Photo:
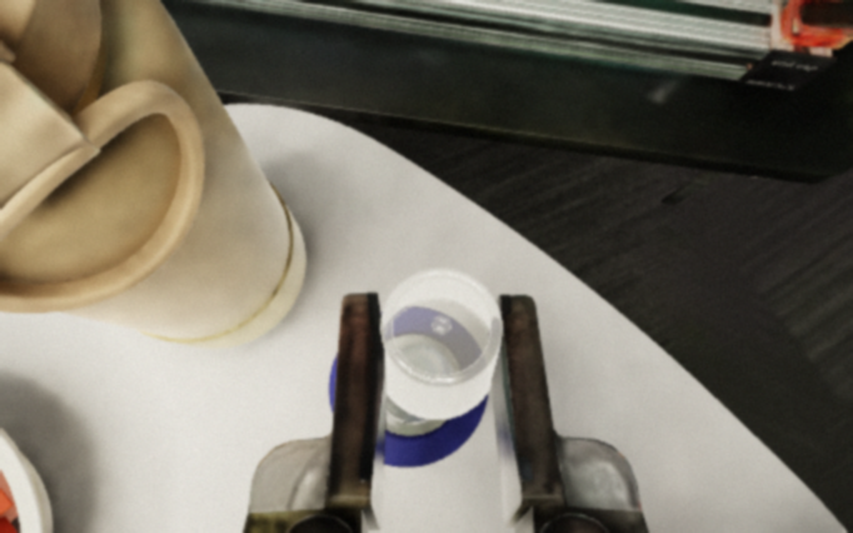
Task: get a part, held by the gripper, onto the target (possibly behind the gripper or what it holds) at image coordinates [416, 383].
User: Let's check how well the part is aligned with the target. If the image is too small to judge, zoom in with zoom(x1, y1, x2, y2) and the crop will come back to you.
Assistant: zoom(330, 250, 580, 500)
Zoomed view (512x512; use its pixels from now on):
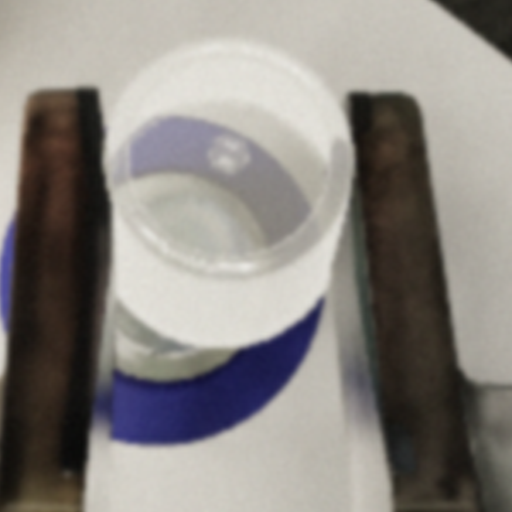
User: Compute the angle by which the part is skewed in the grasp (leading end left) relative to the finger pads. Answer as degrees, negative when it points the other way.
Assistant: 0
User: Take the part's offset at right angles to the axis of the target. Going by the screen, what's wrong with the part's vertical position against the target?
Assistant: It's high
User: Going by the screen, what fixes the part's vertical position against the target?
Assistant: Bring it lower
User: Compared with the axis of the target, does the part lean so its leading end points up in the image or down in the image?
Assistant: Down
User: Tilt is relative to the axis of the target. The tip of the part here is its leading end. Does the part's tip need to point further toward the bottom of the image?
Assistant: No
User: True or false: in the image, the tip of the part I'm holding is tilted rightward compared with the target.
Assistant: True
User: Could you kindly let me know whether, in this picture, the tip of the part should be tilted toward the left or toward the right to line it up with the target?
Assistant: The tip should be tilted toward the left.
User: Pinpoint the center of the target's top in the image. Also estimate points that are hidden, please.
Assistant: (177, 273)
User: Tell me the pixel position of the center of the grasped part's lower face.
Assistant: (218, 219)
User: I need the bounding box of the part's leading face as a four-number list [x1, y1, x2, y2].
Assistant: [93, 98, 343, 348]
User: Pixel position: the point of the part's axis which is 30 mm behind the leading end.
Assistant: (227, 160)
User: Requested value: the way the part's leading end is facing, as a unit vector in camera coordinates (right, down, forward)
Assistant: [-0.01, 0.32, 0.95]
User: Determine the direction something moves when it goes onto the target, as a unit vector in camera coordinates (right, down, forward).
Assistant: [-0.06, 0.21, 0.98]
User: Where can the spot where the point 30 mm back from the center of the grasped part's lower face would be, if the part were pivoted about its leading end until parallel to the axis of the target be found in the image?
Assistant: (247, 200)
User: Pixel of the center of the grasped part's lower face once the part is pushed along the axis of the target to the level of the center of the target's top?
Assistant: (216, 220)
